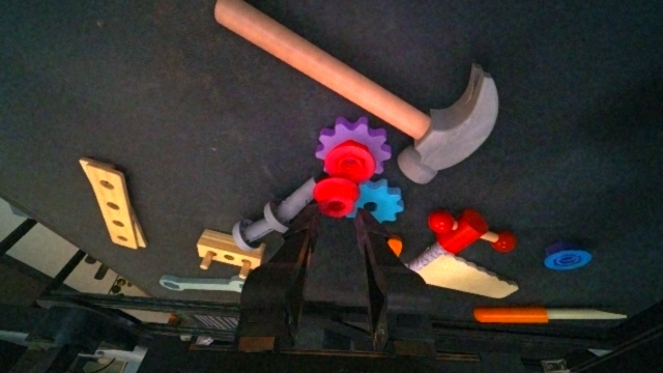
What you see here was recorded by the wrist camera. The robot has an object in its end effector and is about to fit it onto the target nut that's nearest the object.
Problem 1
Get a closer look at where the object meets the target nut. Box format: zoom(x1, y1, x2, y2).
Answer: zoom(300, 130, 410, 240)
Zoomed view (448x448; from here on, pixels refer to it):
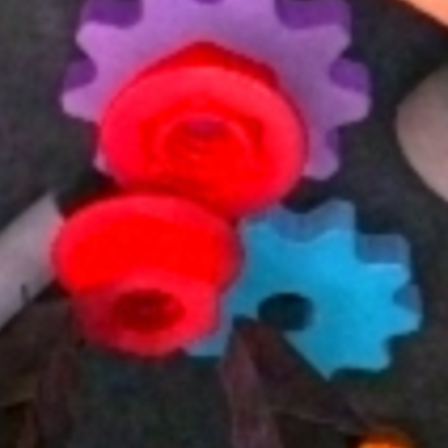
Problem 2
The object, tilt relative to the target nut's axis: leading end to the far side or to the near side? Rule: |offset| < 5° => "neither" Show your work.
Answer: If it were straight, the object would be seen about 48° from end-on
It's seen about 51° from end-on
Its rear end leans 51 - 48 = 3° to the far side, so its leading end points to the near side
Answer: neither
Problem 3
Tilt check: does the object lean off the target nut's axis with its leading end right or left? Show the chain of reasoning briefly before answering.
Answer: Leading end at [147, 254]
10 mm back along its center line: [147, 299]
If it were straight, that would be at [141, 297]
The difference has a component of 6.5 px right
At about 5.8 px/mm, that's 6.5 / 5.8 = 1.1 mm
Its rear end leans asin(1.1 / 10) = 6° that way, so its leading end points left
Answer: left
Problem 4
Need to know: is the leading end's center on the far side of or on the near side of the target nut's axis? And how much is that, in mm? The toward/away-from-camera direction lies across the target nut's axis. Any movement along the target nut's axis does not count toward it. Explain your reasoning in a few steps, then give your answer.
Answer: Leading end at [147, 254], target nut at [202, 151]
Gap along the axis ≈ 4.5 mm
Pushed straight on, it lands at [150, 236]
Its miss has a component of 91.7 px to the far side
Scale that way ≈ 4.06 px/mm
Offset = 91.7 / 4.06 = 22.6 mm
Answer: 22.6 mm to the far side
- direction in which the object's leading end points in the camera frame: [0.02, -0.76, 0.65]
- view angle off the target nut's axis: 42°
